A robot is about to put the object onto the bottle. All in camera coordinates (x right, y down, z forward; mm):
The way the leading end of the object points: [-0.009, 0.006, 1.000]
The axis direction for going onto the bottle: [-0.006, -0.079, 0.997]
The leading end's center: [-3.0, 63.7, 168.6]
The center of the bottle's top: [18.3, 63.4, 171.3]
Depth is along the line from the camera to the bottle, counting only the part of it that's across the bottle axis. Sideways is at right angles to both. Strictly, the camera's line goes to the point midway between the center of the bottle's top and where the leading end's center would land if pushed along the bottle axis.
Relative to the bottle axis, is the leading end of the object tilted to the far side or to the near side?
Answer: far side
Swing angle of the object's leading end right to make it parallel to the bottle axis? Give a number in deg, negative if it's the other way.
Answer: 1
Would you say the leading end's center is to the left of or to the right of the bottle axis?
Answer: left
